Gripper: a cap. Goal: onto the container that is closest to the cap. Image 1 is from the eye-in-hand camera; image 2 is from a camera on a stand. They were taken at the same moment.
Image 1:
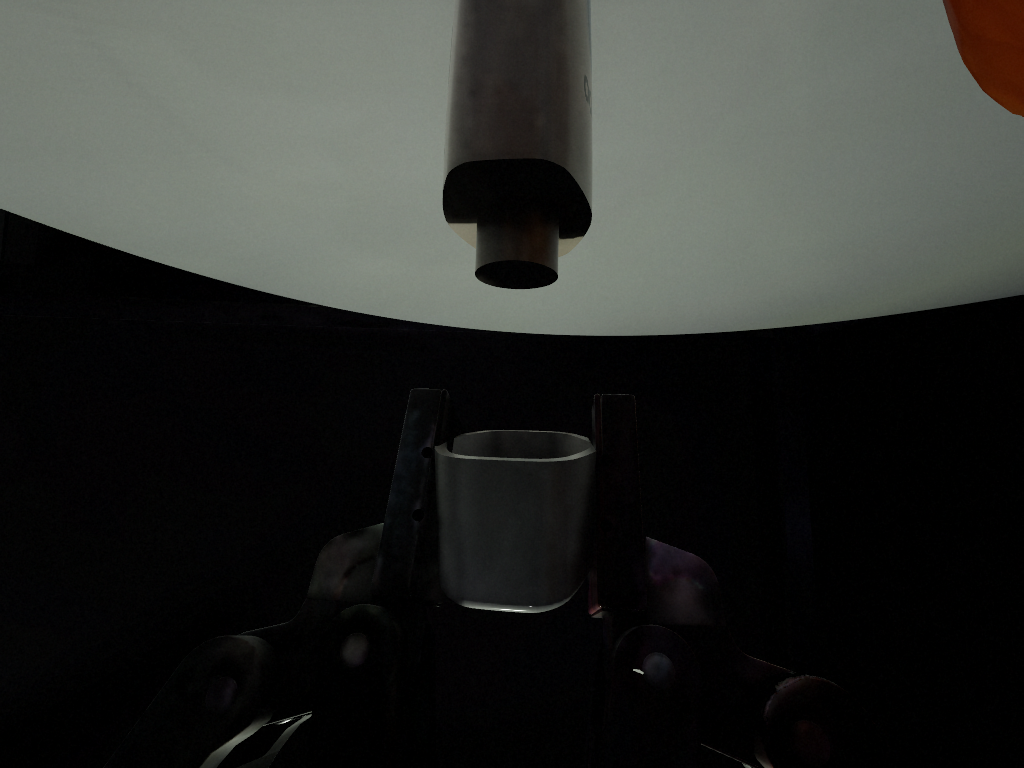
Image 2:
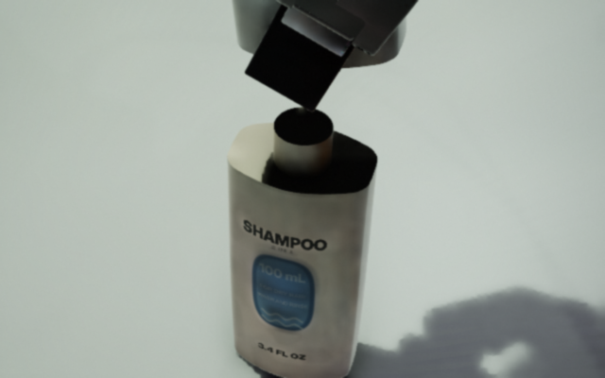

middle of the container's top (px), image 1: (516, 276)
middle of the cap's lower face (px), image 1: (519, 441)
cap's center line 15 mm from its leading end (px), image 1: (518, 517)
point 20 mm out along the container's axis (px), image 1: (513, 367)
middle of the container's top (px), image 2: (303, 125)
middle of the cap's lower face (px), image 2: (321, 35)
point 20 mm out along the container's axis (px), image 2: (305, 72)
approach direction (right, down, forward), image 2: [-0.02, 0.72, 0.69]
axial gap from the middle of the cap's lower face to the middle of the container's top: 0.0353 m
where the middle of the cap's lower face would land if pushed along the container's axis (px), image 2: (317, 133)
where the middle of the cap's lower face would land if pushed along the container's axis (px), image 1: (523, 268)
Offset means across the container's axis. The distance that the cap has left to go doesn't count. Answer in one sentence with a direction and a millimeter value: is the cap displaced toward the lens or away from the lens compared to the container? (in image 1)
It is displaced 5.0 mm toward the lens.
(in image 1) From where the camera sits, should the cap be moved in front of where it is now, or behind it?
behind
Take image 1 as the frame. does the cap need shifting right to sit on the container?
no
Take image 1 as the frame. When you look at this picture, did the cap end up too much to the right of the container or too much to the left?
right
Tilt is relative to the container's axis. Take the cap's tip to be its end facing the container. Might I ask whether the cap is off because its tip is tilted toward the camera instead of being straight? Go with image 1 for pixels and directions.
Yes
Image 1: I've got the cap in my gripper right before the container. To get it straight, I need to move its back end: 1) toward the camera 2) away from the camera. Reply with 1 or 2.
1
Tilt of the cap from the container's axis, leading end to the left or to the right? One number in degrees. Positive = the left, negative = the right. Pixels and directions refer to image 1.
+1
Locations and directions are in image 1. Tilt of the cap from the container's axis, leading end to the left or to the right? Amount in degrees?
1 degree left
